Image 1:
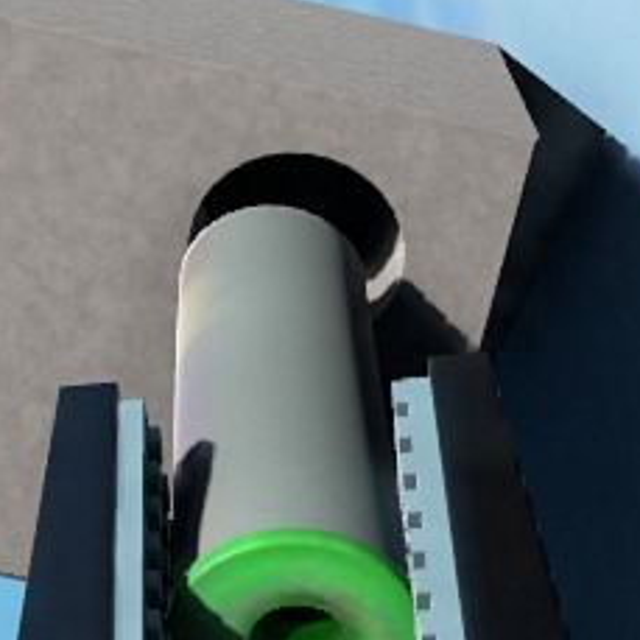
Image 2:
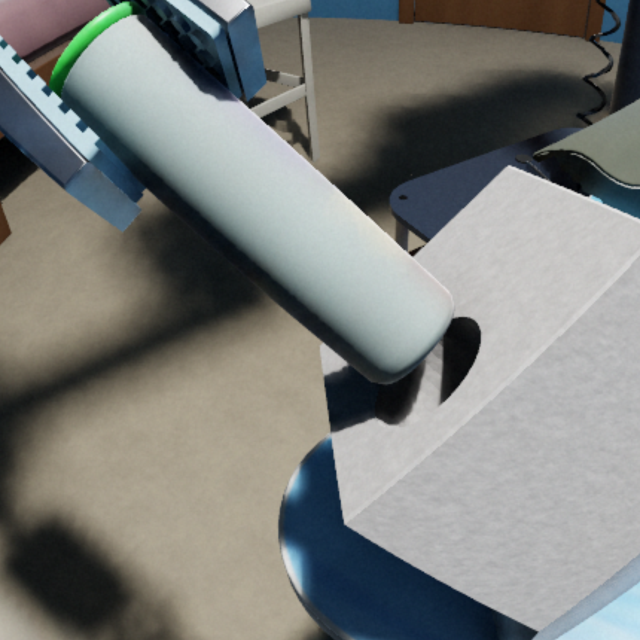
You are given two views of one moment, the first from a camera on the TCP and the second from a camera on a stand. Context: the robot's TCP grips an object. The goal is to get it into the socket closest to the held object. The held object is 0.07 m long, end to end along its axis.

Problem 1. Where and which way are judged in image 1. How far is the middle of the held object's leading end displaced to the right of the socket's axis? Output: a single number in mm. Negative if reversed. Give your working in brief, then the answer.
Leading end at (272, 278), socket at (296, 252)
Gap along the axis ≈ 3.7 mm
Pushed straight in, it lands at (272, 268)
Its miss has a component of 24.1 px to the left
Scale that way ≈ 9.58 px/mm
Offset = 24.1 / 9.58 = 2.5 mm
Answer: -2.5
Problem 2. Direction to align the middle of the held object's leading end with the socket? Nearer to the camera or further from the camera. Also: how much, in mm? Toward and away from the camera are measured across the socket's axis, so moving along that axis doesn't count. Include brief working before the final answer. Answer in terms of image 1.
Image 1: leading end at (272, 278), socket at (296, 252)
Image 2: leading end at (416, 342), socket at (425, 371)
Let g be the gap along the axis, d the offset away from image 1's camera, and s the offset to the right in image 1
s ≈ -2.5 mm
In image 1 it looks 2.6 mm out along the axis: 0.27 g + 0.96 d + 0.02 s = 2.6
In image 2 it looks 4.1 mm out along the axis: 0.88 g + 0.48 d - 0.02 s = 4.1
Solving: g = 3.7 mm, d = 1.7 mm
Answer: 1.7 mm nearer
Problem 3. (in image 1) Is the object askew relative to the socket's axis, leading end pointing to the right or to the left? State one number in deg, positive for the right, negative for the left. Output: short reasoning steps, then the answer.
Leading end at (272, 278)
50 mm back along its center line: (282, 526)
If it were straight, that would be at (271, 448)
The difference has a component of 10.7 px to the right
At about 11.94 px/mm, that's 10.7 / 11.94 = 0.9 mm
Its tail end leans asin(0.9 / 50) = 1° that way, so its leading end points to the left
Answer: -1
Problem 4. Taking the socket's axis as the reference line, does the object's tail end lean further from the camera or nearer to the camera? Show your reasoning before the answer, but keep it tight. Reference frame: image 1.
If it were straight, the object would be seen about 16° from end-on
It's seen about 25° from end-on
Its tail end leans 25 - 16 = 9° further from the camera, so its leading end points nearer to the camera
Answer: Further
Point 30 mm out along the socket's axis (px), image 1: (298, 340)
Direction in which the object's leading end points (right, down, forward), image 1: [-0.02, -0.51, 0.86]
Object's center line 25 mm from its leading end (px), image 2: (299, 239)
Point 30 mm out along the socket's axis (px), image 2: (287, 245)
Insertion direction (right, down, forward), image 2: [0.67, 0.68, 0.31]
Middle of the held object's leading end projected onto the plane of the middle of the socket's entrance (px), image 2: (431, 356)
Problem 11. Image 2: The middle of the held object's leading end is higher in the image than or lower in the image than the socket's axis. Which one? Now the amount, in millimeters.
2.4 mm higher
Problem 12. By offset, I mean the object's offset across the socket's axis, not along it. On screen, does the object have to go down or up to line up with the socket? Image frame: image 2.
Down
